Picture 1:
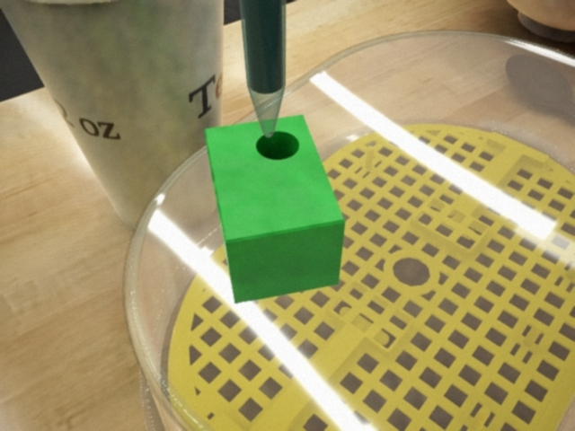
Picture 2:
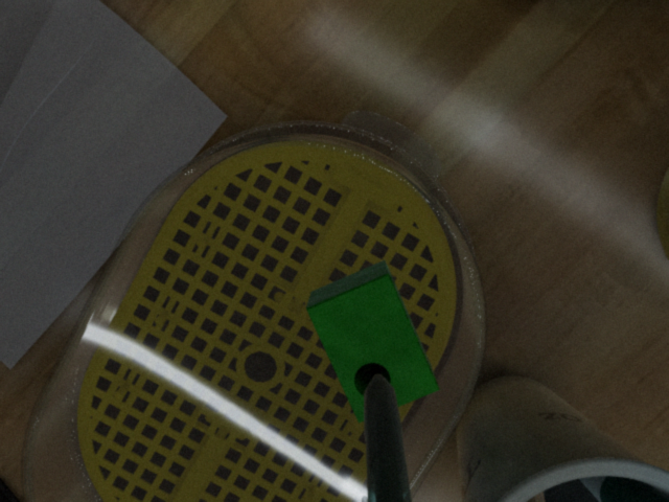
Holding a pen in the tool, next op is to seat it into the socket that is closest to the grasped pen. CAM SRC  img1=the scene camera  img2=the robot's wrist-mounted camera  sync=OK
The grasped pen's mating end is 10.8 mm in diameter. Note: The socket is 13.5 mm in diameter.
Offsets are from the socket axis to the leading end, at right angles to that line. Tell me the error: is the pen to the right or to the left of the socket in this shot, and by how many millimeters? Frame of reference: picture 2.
To the right, 2.2 millimeters

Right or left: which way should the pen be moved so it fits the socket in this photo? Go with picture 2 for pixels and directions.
left

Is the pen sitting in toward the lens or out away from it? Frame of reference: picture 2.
in
